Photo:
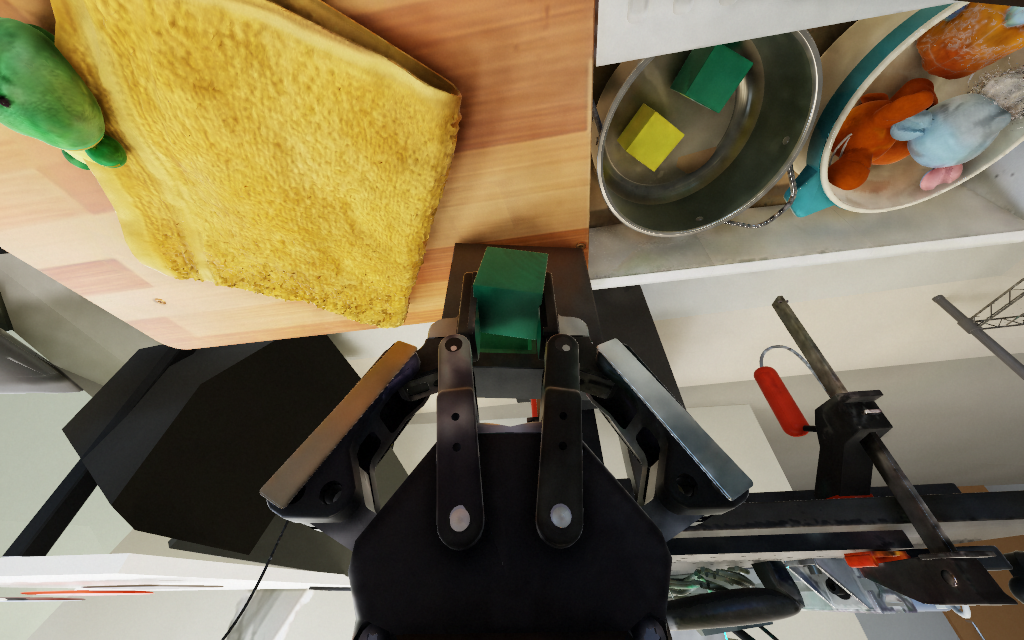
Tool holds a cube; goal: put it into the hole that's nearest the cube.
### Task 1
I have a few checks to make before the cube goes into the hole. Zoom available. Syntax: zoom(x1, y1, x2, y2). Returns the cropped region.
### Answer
zoom(420, 220, 590, 390)
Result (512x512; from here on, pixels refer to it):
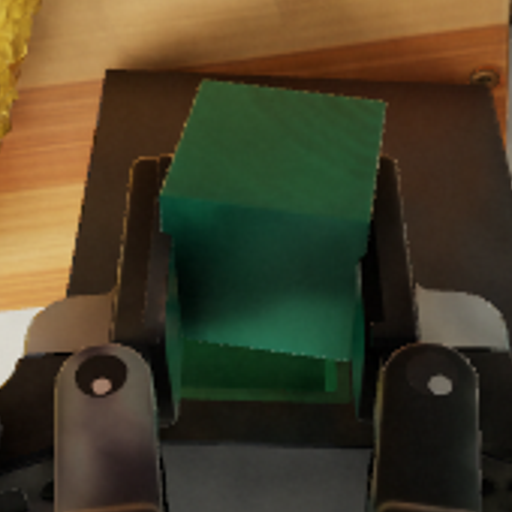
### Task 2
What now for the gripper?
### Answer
Swing the cube's tail end 3.9 degrees toward the camera, pivoting on its leading end. Twist it 9.1 degrees counterclockwise, as seen from its tail end. Move the cube 0.40 cm left and 0.57 cm away from the camera. Then slide it straight in.
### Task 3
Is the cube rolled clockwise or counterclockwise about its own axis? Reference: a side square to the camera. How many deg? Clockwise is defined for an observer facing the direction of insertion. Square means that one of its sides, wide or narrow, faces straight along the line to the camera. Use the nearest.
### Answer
7.1 degrees clockwise
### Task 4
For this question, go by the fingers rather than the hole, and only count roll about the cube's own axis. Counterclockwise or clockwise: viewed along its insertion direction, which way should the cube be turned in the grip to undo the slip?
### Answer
It should be turned counterclockwise in the grip.
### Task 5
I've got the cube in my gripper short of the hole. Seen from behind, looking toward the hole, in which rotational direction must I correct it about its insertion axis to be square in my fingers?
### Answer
Counter-clockwise
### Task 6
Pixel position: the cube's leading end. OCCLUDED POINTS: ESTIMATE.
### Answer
x=272, y=285
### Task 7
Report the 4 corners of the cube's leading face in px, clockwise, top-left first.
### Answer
x=204, y=217, x=367, y=238, x=350, y=364, x=166, y=337
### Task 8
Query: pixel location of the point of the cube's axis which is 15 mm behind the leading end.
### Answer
x=275, y=217
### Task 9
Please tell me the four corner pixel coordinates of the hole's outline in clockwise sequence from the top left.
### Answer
x=166, y=251, x=330, y=257, x=336, y=391, x=154, y=386
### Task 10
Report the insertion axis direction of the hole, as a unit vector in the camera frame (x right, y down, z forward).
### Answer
[-0.05, 0.64, 0.77]
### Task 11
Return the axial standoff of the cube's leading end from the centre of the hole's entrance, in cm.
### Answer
1.60
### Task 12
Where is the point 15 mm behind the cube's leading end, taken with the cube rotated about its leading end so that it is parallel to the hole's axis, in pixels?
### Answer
x=277, y=222
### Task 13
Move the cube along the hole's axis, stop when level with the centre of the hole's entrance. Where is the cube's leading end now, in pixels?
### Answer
x=268, y=344
